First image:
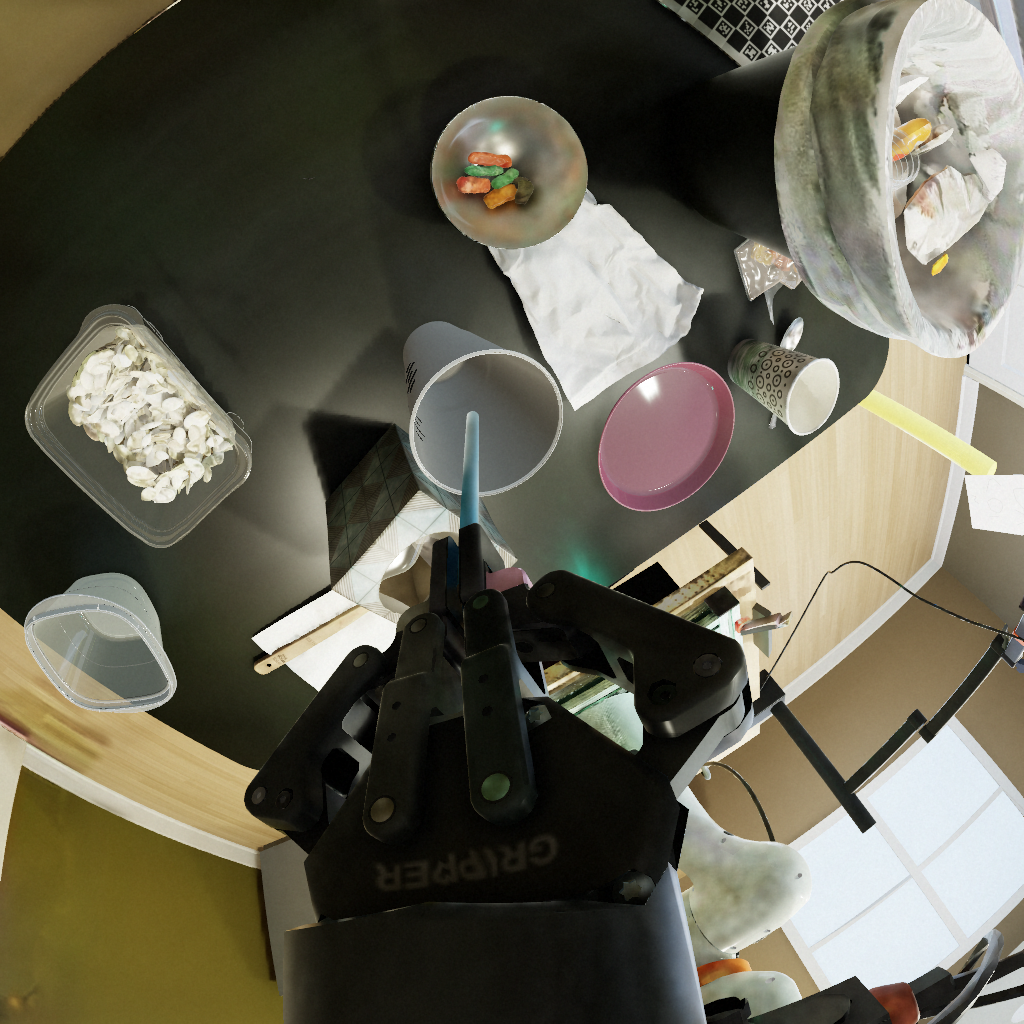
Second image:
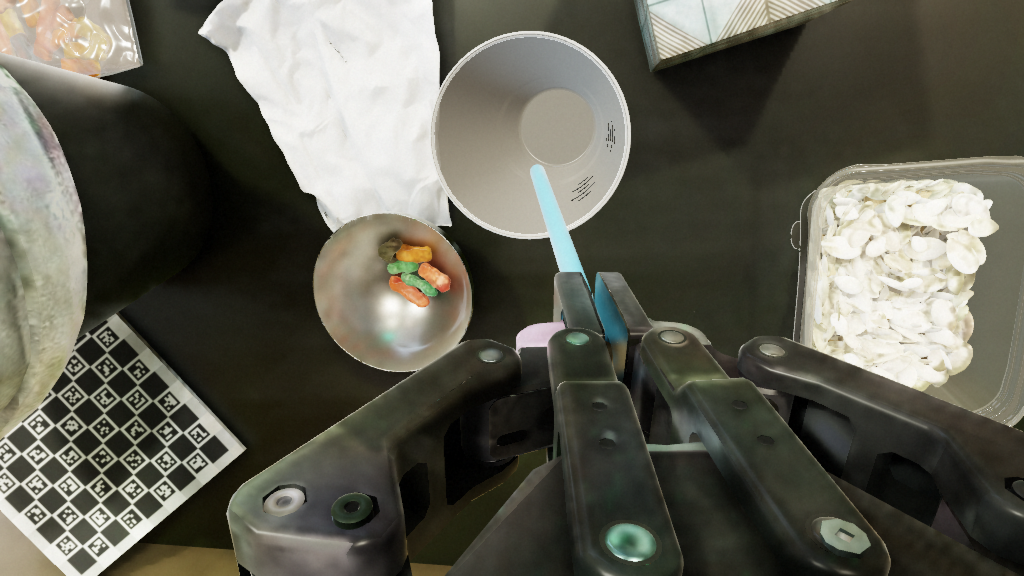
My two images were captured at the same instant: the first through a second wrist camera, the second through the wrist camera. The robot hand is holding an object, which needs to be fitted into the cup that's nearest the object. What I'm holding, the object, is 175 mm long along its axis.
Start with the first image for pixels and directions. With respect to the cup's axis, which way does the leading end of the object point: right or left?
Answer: right
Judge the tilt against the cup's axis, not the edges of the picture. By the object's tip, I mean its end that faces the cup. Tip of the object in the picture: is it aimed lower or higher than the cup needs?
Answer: lower
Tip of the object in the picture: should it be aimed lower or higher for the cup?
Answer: higher
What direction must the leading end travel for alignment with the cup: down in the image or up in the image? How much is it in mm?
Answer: down, 10.8 mm
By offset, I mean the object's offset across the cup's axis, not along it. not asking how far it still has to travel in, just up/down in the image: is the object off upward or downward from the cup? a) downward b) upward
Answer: b
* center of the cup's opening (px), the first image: (489, 427)
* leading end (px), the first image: (472, 416)
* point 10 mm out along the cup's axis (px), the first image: (494, 434)
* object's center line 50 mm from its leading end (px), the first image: (471, 449)
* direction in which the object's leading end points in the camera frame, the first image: [-0.06, -0.50, 0.87]
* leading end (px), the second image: (537, 171)
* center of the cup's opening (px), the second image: (527, 139)
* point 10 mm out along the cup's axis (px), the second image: (524, 140)
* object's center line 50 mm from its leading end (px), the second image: (548, 205)
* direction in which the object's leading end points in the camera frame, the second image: [-0.06, -0.45, 0.89]
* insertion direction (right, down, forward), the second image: [0.16, -0.27, 0.95]
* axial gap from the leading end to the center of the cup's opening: 3.4 mm
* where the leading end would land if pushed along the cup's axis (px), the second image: (537, 170)
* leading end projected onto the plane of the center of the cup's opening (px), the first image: (471, 414)
